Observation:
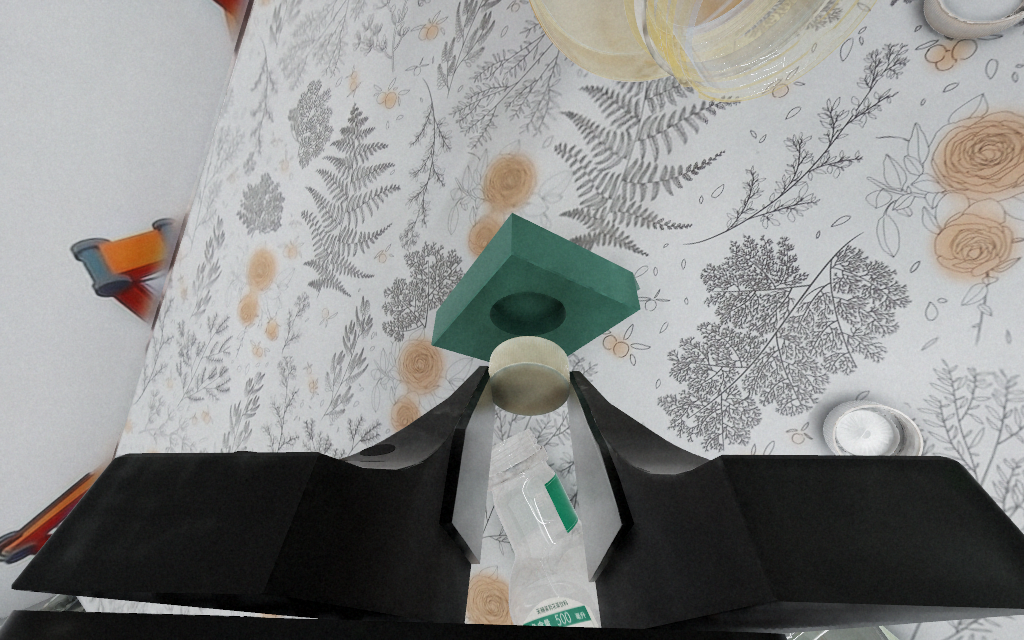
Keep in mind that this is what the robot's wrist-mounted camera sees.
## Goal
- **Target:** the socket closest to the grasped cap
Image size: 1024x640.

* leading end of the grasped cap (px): [528, 364]
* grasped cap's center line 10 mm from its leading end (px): [528, 384]
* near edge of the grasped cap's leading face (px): [528, 335]
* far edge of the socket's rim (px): [528, 335]
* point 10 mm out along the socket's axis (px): [527, 336]
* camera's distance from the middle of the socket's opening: 15.3 cm
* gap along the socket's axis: 20.1 mm
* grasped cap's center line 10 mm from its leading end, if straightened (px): [529, 388]
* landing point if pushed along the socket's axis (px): [528, 321]
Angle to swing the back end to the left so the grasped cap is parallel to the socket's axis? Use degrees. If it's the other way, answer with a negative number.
-1
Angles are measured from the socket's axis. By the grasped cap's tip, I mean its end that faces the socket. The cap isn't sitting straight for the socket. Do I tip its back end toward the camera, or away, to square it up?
Away
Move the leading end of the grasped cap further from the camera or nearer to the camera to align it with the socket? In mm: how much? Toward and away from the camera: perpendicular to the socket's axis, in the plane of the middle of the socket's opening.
4.2 mm nearer
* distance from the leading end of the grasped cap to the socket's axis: 4.2 mm
